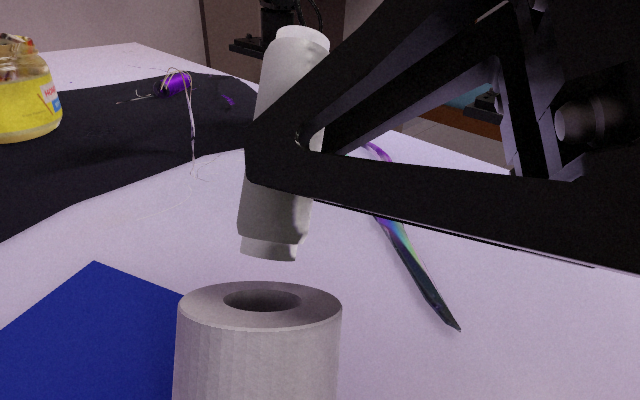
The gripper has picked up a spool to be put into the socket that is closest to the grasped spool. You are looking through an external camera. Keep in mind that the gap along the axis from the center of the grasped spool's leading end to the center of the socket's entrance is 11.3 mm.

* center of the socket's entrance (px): (263, 299)
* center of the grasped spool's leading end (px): (267, 256)
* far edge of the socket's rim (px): (264, 289)
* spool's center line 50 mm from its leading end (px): (298, 68)
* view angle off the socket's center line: 73.8°
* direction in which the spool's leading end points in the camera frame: [-0.16, 0.99, -0.05]
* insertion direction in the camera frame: [-0.06, 1.00, 0.00]
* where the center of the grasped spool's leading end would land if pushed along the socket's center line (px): (264, 299)

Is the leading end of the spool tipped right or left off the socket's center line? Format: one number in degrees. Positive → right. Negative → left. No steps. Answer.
-5.6

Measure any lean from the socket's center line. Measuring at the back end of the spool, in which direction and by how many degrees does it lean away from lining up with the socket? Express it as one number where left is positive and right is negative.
-5.6°

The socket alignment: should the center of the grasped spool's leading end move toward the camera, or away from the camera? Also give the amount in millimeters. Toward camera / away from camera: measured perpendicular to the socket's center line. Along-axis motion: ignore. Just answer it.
0 mm

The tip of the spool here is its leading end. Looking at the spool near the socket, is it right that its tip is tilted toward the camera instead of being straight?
Yes

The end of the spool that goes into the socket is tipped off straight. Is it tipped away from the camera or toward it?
toward
